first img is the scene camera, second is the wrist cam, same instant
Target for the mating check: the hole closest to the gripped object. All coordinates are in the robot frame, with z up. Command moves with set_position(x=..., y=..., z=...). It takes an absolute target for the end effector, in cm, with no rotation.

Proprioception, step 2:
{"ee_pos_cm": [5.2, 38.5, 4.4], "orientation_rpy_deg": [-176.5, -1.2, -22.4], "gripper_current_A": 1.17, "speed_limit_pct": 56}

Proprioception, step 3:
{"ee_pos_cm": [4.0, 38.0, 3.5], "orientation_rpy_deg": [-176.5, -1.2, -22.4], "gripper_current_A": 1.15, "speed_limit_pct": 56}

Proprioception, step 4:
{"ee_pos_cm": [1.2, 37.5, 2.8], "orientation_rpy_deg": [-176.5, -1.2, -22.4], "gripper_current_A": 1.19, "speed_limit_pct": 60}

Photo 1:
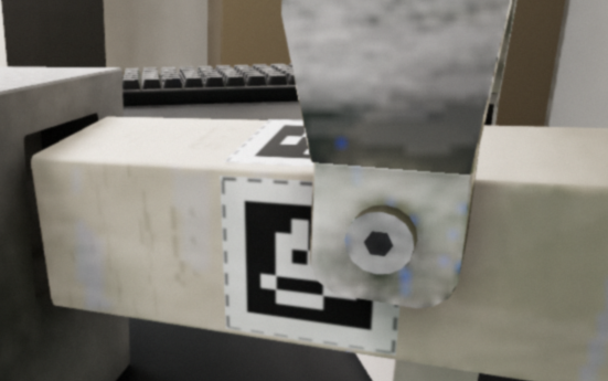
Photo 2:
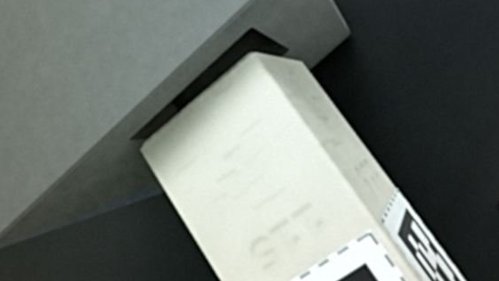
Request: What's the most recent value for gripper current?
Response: 1.19 A

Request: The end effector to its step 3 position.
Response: set_position(x=4.0, y=38.0, z=3.5)
